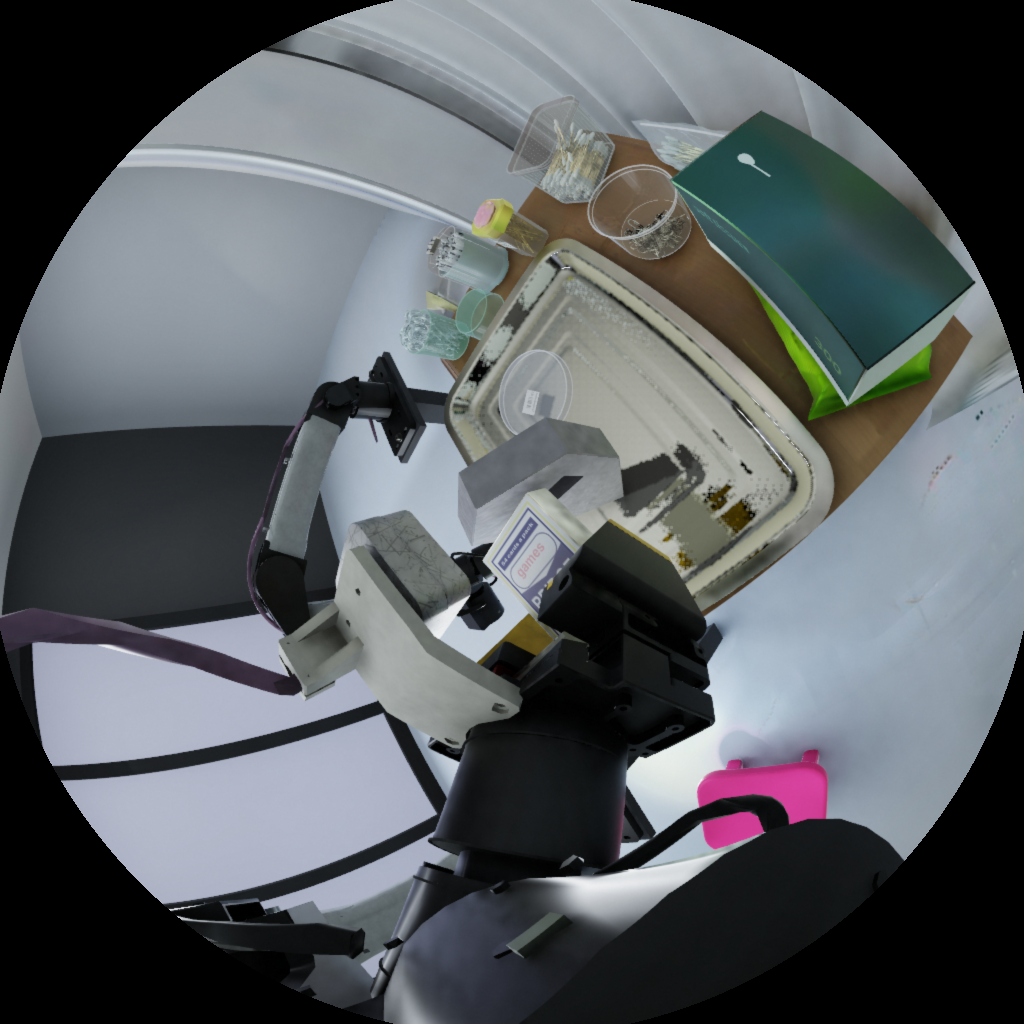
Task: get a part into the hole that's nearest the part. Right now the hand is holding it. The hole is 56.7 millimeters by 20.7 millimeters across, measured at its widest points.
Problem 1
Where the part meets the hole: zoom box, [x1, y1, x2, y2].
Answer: [370, 370, 620, 620]
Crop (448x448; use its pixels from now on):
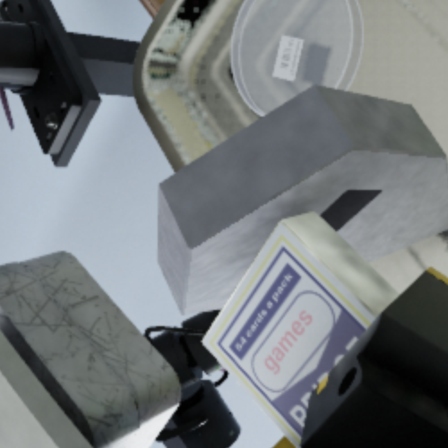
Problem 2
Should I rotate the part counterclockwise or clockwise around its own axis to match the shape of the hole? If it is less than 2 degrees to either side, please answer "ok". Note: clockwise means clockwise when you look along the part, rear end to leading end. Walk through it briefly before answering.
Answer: Across its leading end, its midline runs from (217, 334) to (297, 213)
Matched to the hole, that would run from (218, 333) to (296, 213)
So it's rolled about 1° clockwise
Answer: ok
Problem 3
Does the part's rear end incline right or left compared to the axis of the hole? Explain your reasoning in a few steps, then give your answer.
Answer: Leading end at (254, 278)
30 mm back along its center line: (318, 345)
If it were straight, that would be at (296, 361)
The difference has a component of 26.8 px right
At about 3.28 px/mm, that's 26.8 / 3.28 = 8.2 mm
Its rear end leans asin(8.2 / 30) = 16° that way, so its leading end points left
Answer: Right
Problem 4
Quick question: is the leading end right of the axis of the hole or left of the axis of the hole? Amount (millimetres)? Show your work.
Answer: Leading end at (254, 278), hole at (312, 238)
Gap along the axis ≈ 8.3 mm
Pushed straight in, it lands at (243, 256)
Its miss has a component of 68.9 px left
Scale that way ≈ 3.0 px/mm
Offset = 68.9 / 3.0 = 23.0 mm
Answer: Left, 23.0 mm
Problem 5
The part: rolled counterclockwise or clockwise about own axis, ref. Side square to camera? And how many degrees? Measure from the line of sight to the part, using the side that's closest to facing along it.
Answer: Counterclockwise, 36 degrees
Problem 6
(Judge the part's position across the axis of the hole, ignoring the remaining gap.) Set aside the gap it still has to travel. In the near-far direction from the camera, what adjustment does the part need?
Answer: Move it farther from the camera.
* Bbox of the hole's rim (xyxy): [245, 189, 383, 284]
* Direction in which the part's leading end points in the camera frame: [-0.65, -0.68, 0.34]
